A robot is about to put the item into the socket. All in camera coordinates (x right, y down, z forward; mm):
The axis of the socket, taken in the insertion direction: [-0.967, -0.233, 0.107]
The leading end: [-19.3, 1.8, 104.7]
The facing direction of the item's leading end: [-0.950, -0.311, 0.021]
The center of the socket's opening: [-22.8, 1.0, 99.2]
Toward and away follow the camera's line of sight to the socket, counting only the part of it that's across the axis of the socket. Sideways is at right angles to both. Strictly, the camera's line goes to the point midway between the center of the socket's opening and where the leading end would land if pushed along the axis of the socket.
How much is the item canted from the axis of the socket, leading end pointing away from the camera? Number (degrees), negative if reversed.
-5.2
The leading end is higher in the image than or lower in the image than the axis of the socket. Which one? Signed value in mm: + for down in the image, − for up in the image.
-0.5
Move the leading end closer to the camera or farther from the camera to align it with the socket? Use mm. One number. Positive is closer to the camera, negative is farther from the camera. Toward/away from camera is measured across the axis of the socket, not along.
5.9
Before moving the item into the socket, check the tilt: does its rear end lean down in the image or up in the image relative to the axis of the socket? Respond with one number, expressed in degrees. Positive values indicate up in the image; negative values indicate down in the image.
-4.3
